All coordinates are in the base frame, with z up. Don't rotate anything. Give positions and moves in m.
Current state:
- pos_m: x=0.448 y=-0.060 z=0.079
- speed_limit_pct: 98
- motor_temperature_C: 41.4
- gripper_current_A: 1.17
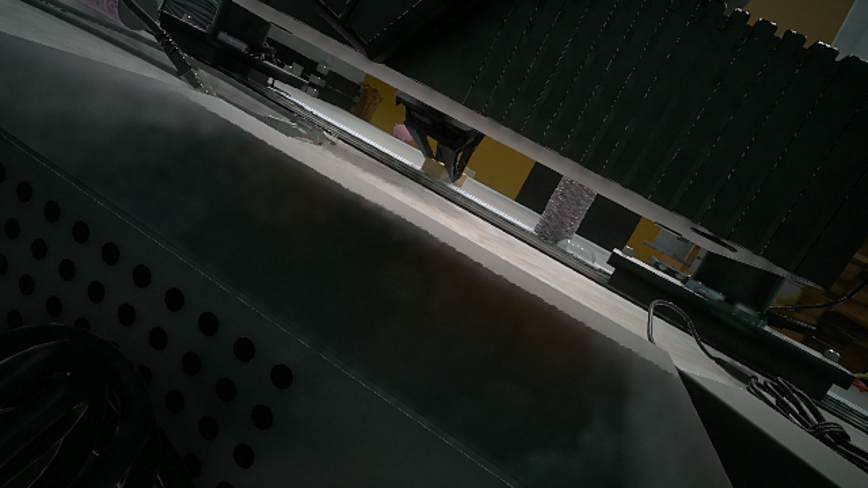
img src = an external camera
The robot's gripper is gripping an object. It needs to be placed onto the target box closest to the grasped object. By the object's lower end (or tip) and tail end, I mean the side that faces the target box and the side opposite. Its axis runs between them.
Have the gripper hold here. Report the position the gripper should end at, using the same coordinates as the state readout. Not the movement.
x=0.448 y=-0.060 z=0.079
